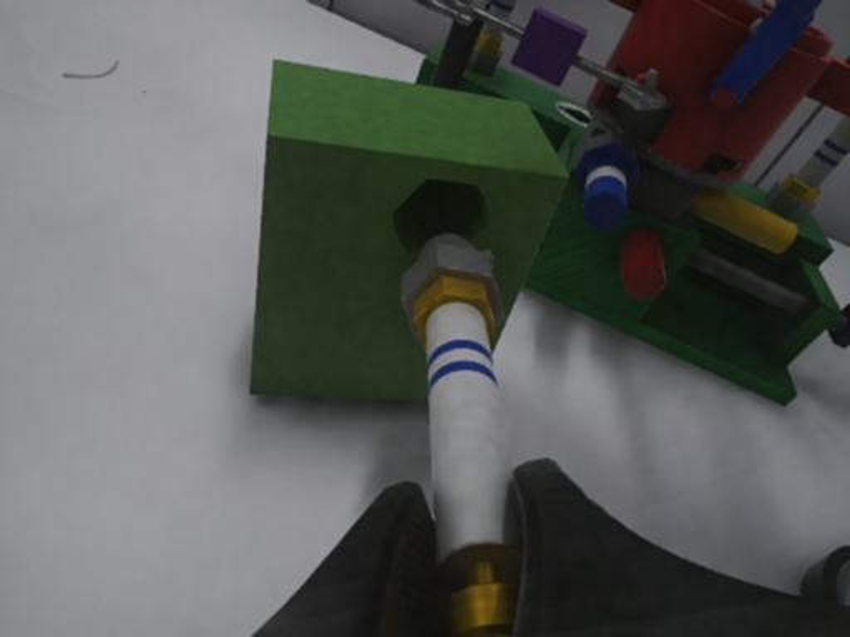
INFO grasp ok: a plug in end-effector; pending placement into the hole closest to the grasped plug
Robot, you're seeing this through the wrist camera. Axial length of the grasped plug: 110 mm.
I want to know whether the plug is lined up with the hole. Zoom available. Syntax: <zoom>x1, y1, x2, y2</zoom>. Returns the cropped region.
<zoom>240, 80, 720, 560</zoom>
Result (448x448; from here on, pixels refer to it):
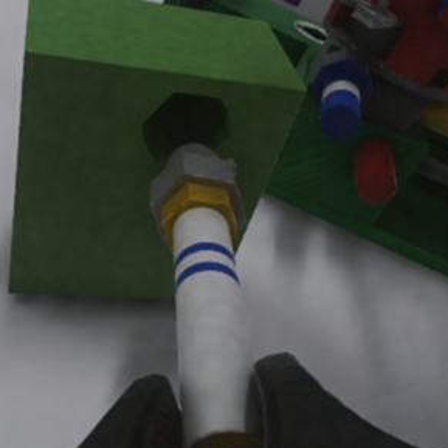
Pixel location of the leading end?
[192, 164]
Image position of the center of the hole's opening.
[186, 130]
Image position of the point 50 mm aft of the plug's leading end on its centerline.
[204, 267]
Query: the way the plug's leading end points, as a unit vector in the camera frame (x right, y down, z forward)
[-0.02, -0.54, 0.84]
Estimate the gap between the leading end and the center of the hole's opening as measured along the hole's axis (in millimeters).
8.3 mm
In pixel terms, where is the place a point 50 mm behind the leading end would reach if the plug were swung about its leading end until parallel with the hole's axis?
[229, 296]
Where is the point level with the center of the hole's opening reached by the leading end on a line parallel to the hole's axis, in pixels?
[188, 148]
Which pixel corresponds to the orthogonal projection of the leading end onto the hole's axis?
[191, 146]
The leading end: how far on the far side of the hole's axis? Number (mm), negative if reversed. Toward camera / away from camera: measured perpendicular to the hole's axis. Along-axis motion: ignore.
6.4
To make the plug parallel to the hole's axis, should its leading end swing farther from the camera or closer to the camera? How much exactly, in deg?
Closer, 12.5 deg
